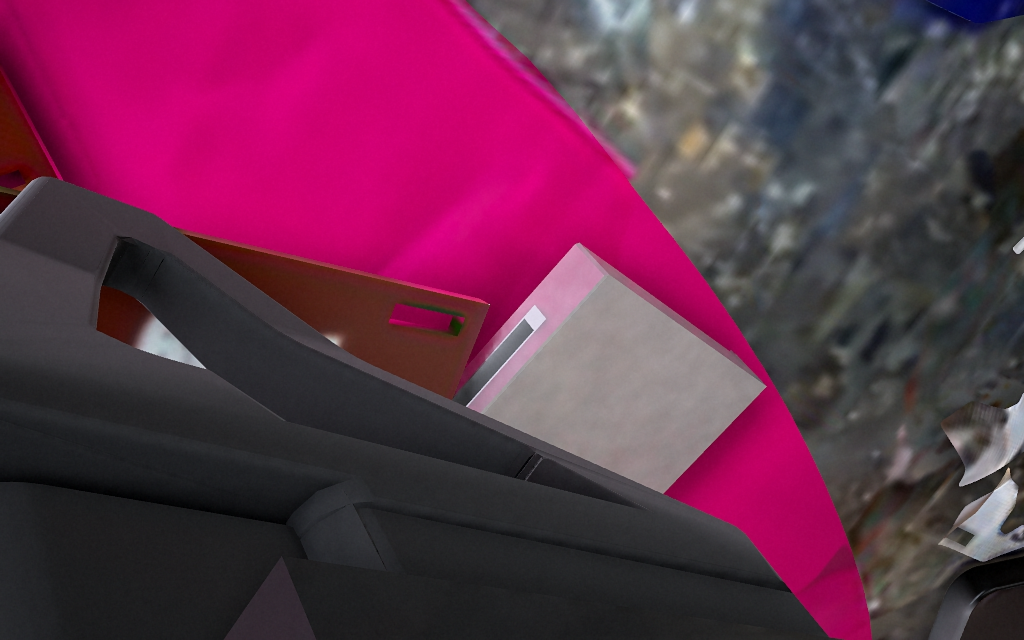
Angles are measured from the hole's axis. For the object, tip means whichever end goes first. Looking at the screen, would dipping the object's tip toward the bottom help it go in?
Yes

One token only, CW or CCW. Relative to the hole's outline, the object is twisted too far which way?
CCW

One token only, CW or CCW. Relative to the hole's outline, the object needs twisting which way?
CW

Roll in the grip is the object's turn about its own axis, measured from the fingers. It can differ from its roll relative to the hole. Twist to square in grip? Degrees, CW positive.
+14.1°

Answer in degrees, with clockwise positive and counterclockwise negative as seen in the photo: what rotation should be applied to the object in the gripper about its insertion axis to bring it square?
+14.1°
